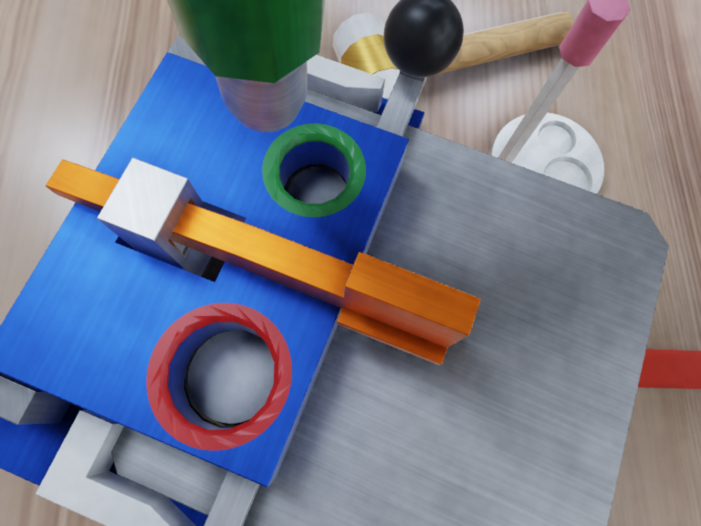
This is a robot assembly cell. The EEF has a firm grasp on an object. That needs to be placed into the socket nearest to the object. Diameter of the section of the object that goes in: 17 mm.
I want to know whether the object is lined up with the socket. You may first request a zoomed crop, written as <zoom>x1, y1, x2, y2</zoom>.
<zoom>80, 0, 440, 360</zoom>
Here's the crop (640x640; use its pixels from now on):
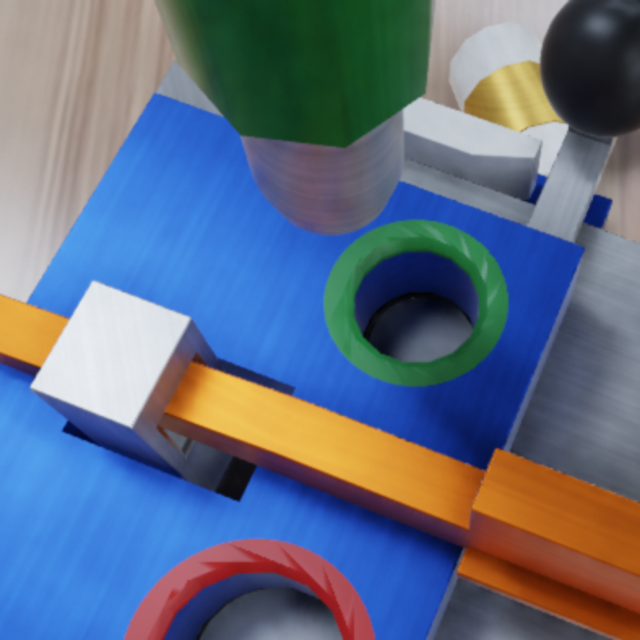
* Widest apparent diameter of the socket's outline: 136 px
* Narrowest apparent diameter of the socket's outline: 121 px
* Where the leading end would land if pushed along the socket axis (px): (356, 292)
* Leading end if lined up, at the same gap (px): (406, 190)
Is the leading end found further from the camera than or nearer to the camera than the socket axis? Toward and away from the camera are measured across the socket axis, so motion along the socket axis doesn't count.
Further
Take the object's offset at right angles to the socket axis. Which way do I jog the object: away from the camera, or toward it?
toward
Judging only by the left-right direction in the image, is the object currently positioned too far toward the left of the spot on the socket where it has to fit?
Yes
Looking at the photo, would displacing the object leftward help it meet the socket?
No
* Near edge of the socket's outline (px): (426, 362)
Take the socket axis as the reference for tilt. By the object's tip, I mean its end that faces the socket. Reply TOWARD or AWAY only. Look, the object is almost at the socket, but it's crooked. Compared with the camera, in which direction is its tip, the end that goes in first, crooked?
AWAY
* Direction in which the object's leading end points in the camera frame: [-0.08, 0.24, 0.97]
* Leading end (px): (330, 180)
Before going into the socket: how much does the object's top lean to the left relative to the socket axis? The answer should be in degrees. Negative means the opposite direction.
-3
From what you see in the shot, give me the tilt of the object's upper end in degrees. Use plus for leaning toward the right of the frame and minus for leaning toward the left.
3°
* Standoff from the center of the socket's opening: 27 mm
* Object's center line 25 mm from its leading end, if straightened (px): (292, 12)
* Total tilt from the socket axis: 4°
